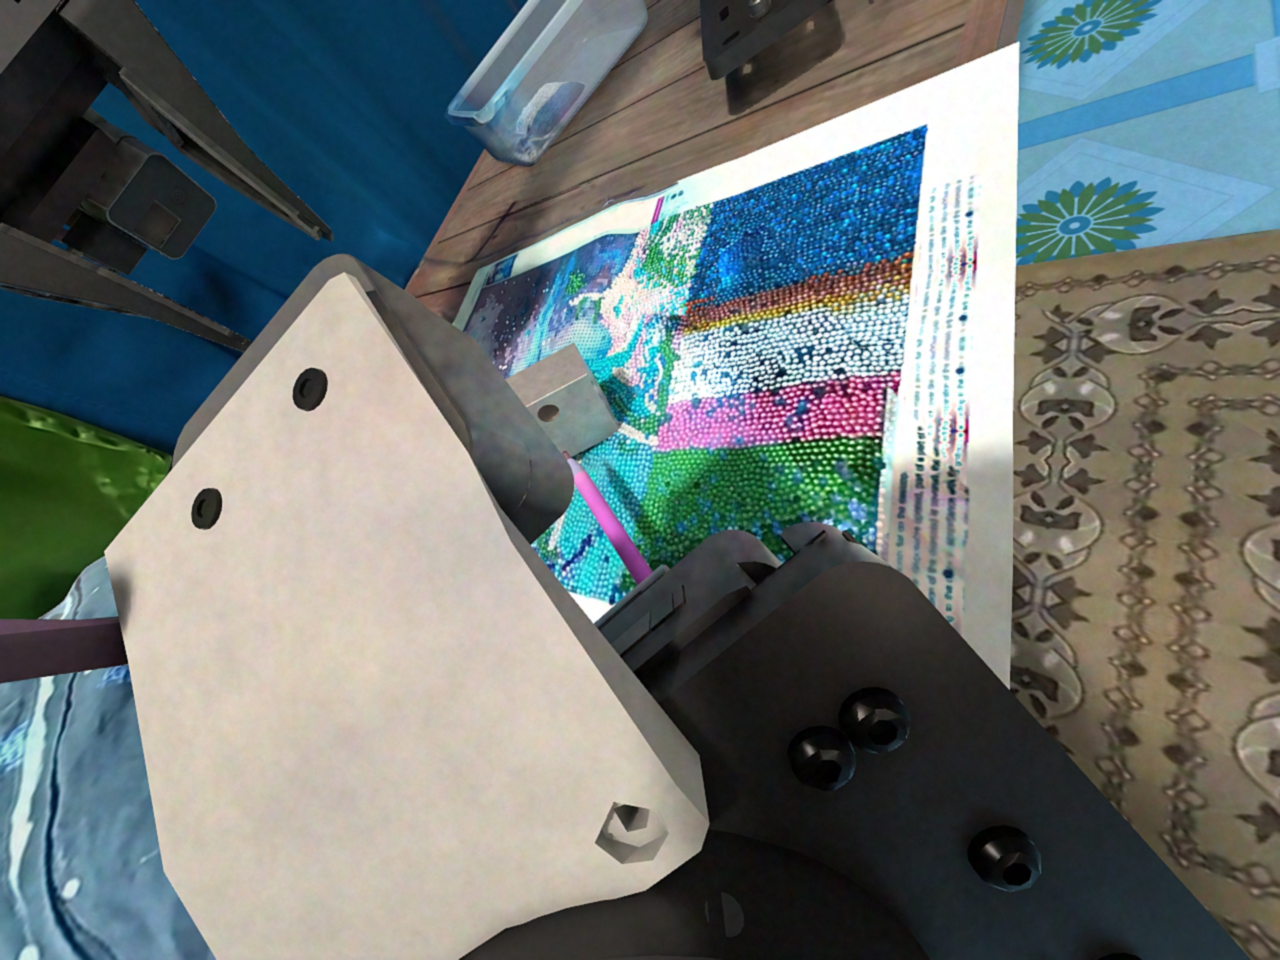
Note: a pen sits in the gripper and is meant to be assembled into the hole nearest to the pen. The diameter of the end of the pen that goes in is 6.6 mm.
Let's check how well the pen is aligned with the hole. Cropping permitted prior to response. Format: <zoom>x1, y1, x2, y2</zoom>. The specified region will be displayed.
<zoom>500, 380, 640, 520</zoom>
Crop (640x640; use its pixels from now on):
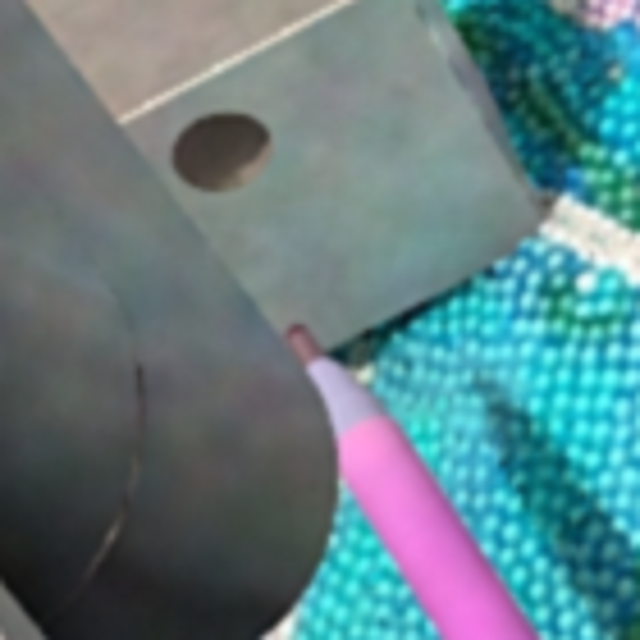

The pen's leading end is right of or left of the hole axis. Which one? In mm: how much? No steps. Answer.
1.5 mm right

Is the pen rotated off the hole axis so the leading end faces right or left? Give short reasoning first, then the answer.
Leading end at (295, 332)
30 mm back along its center line: (431, 545)
If it were straight, that would be at (370, 568)
The difference has a component of 65.5 px right
At about 11.32 px/mm, that's 65.5 / 11.32 = 5.8 mm
Its back end leans asin(5.8 / 30) = 11° that way, so its leading end points left
Answer: Left

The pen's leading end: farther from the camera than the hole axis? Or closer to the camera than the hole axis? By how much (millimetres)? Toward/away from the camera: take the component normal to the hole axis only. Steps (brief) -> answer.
Leading end at (295, 332), hole at (222, 152)
Gap along the axis ≈ 18.7 mm
Pushed straight in, it lands at (255, 205)
Its miss has a component of 59.8 px farther from the camera
Scale that way ≈ 7.41 px/mm
Offset = 59.8 / 7.41 = 8.1 mm
Answer: 8.1 mm farther

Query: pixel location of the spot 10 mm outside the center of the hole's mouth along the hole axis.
(243, 219)

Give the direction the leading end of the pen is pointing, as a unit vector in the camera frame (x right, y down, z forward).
[-0.50, -0.67, 0.55]

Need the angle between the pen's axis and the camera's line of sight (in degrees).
48
